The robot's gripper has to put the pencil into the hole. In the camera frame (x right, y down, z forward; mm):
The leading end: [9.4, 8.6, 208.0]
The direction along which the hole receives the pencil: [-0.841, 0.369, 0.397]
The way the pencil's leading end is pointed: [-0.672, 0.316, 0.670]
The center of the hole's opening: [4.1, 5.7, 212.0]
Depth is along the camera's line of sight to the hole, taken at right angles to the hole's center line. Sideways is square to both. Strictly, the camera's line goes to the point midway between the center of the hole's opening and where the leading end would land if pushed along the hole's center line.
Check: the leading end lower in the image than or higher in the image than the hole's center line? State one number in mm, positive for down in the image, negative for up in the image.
5

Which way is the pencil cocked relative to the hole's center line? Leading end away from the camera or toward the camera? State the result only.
Away

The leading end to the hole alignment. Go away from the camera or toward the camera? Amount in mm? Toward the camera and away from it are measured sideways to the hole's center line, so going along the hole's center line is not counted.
Away, 2 mm
